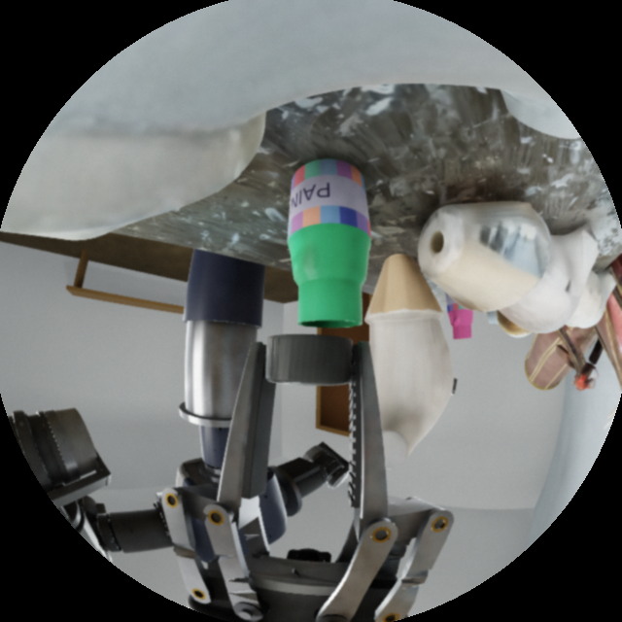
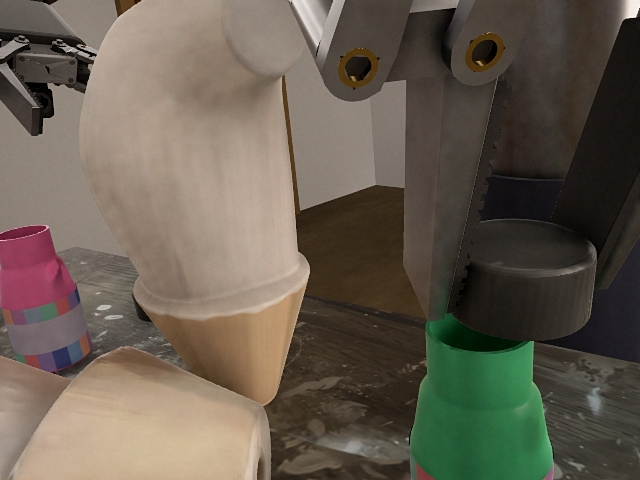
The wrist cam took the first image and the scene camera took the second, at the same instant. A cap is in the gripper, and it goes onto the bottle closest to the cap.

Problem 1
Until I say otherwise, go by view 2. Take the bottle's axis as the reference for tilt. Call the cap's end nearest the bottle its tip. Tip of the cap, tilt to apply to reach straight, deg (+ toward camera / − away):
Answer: 3.9°
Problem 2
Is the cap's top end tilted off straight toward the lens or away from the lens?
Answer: Toward the lens, 3.9 degrees.
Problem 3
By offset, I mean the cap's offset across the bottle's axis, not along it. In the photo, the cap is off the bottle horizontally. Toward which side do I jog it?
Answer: The left side
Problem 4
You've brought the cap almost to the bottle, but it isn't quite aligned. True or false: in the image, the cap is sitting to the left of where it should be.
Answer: False
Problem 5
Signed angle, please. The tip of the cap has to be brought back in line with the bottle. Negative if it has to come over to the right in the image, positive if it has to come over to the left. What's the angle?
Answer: -2.3°
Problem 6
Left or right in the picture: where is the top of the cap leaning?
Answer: Right
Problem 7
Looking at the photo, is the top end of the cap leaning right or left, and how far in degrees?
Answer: Right, 2.3°
